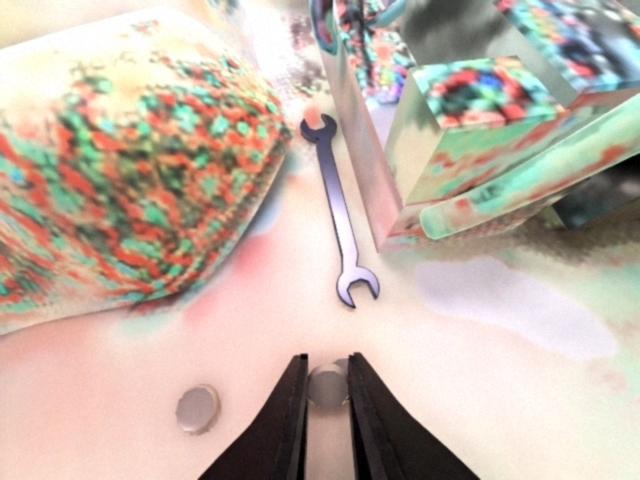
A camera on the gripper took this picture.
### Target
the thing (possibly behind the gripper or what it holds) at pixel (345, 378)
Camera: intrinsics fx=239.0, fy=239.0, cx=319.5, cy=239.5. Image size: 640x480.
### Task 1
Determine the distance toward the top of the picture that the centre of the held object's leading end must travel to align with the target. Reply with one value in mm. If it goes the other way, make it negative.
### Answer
+1
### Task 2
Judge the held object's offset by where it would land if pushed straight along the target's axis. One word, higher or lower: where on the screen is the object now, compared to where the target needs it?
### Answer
lower
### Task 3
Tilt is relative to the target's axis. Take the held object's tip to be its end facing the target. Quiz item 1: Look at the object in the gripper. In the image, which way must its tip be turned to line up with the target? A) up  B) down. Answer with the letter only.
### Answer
B
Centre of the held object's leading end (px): (327, 381)
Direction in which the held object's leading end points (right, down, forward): [0.00, -0.07, 1.00]
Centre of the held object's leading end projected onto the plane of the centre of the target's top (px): (327, 380)
